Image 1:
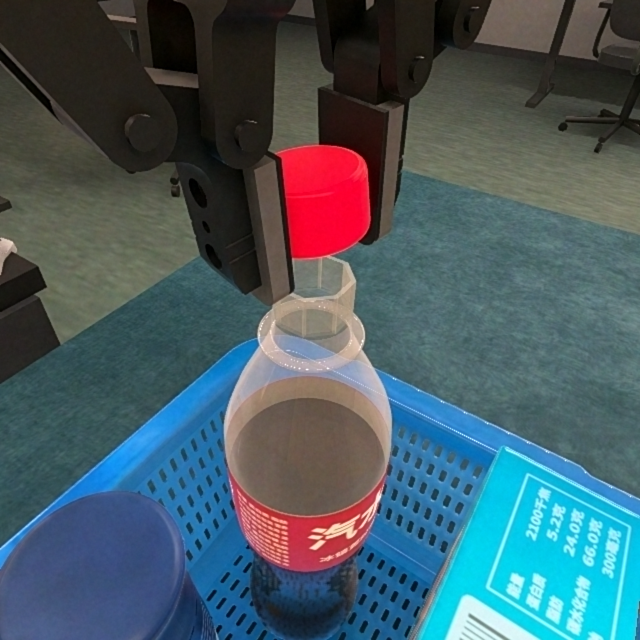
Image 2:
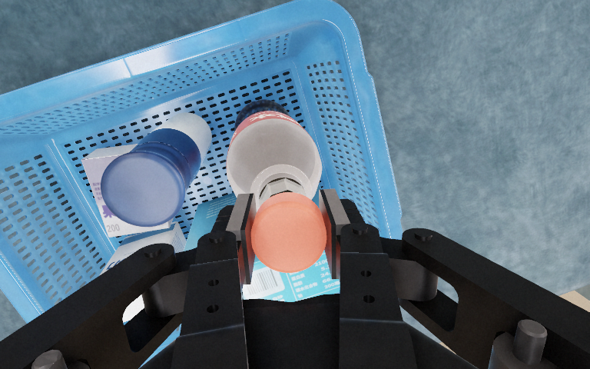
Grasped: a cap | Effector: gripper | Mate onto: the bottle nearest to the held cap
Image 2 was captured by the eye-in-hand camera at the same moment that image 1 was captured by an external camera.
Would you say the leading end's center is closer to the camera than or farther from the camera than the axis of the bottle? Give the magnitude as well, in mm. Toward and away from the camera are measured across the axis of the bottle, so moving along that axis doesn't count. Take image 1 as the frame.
0 mm
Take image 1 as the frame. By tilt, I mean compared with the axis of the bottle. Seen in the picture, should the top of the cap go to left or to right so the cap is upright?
right
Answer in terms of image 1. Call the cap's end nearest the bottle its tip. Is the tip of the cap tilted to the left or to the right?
The tip is tilted to the right.
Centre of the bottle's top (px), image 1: (313, 275)
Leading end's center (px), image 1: (313, 229)
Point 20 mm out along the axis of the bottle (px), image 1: (314, 209)
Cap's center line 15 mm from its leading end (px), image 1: (305, 174)
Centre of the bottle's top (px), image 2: (285, 211)
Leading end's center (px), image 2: (288, 224)
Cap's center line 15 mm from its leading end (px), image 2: (288, 238)
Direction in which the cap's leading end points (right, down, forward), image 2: [-0.01, -0.24, 0.97]
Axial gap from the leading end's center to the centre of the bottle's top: 14 mm
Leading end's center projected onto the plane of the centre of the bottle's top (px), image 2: (285, 210)
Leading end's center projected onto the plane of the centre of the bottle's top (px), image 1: (312, 275)
